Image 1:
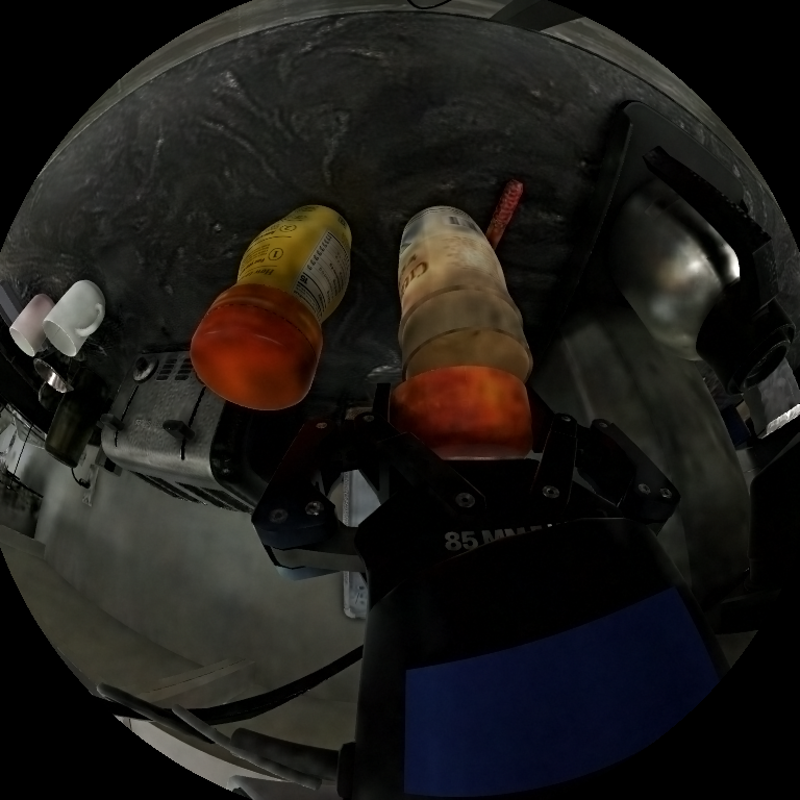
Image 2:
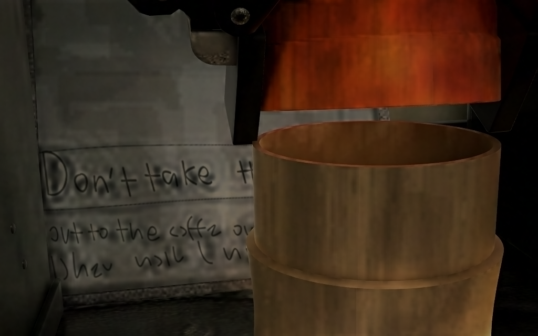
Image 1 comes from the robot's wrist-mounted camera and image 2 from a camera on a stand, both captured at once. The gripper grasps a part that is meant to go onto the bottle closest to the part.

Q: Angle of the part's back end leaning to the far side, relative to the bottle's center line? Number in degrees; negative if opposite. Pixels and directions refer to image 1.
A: +7.2
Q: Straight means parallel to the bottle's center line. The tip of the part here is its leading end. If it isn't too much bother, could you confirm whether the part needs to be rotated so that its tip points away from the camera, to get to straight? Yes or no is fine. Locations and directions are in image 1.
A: Yes
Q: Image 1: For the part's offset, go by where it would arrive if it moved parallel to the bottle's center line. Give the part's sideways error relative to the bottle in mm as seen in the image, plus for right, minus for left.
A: -8 mm
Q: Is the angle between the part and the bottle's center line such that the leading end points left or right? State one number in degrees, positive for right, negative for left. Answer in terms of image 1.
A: +2.0
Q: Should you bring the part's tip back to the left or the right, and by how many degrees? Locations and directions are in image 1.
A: The left, 2.0°
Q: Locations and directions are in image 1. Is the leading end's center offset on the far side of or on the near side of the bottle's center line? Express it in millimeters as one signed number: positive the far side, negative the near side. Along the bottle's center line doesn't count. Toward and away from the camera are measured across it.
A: +13
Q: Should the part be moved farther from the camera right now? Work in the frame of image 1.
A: No
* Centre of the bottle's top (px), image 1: (468, 376)
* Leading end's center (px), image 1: (457, 403)
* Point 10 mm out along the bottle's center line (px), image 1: (470, 391)
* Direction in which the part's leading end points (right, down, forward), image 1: [0.02, -0.89, 0.45]
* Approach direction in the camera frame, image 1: [0.02, -0.83, 0.56]
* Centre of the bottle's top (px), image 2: (373, 139)
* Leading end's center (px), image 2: (370, 105)
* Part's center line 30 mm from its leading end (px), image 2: (368, 5)
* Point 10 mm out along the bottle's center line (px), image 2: (373, 104)
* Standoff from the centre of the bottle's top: 8 mm
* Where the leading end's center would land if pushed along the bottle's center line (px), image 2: (370, 130)
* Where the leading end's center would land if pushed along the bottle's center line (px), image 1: (456, 392)
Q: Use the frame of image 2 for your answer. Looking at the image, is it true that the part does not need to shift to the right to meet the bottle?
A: No
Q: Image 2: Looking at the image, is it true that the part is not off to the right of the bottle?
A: Yes
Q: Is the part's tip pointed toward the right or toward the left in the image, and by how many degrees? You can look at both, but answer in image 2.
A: Toward the right, 2.4°
